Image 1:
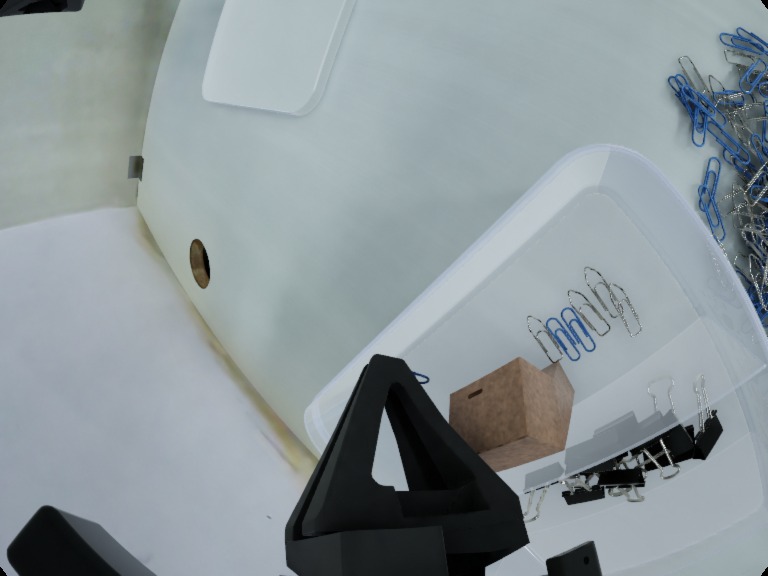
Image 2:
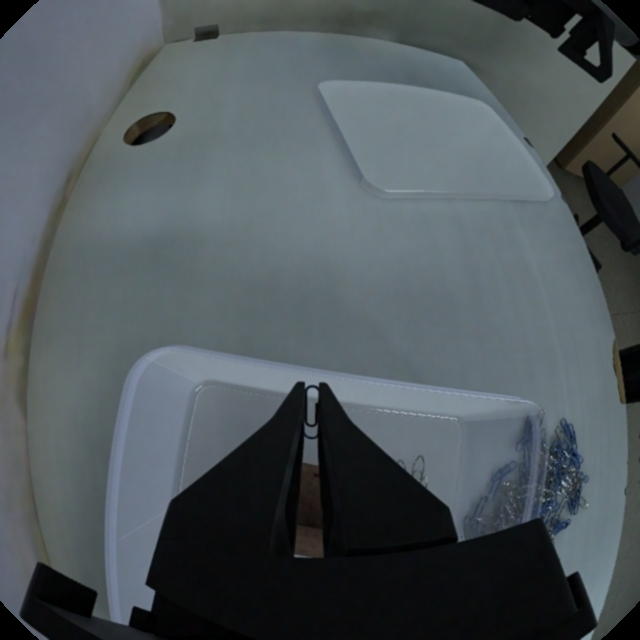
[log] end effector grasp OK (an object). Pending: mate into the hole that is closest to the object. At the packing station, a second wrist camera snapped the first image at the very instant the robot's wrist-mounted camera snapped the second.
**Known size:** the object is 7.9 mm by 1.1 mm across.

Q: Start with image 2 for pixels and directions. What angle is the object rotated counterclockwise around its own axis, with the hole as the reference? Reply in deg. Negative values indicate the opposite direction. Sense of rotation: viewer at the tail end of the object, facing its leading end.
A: -3

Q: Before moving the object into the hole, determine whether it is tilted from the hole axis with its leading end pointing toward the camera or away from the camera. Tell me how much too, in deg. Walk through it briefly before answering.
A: Leading end at (310, 438)
20 mm back along its center line: (311, 401)
If it were straight, that would be at (320, 402)
The difference has a component of 1.5 px toward the camera
At about 1.36 px/mm, that's 1.5 / 1.36 = 1.1 mm
Its tail end leans asin(1.1 / 20) = 3° that way, so its leading end points away from the camera
Final answer: Away, 3 degrees

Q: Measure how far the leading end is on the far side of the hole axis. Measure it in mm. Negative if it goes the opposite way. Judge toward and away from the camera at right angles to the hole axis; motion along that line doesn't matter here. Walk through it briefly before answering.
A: Image 2: leading end at (310, 438), hole at (323, 476)
Image 1: leading end at (428, 381), hole at (475, 393)
Let g be the gap along the axis, d the offset away from image 2's camera, and s the offset to the right in image 2
s ≈ -9.9 mm
In image 2 it looks 14.3 mm out along the axis: 0.69 g + 0.73 d + 0.04 s = 14.3
In image 1 it looks 4.7 mm across the axis (down is positive): -0.82 d - 0.57 s = 4.7
Solving: g = 20.1 mm, d = 1.1 mm
Final answer: 1.1
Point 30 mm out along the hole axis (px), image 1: (425, 368)
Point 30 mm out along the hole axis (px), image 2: (337, 429)
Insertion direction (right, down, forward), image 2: [-0.20, 0.93, 0.29]
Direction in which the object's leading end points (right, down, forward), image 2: [-0.03, 0.95, 0.32]
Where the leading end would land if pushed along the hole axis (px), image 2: (303, 469)
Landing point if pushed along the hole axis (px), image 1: (460, 397)
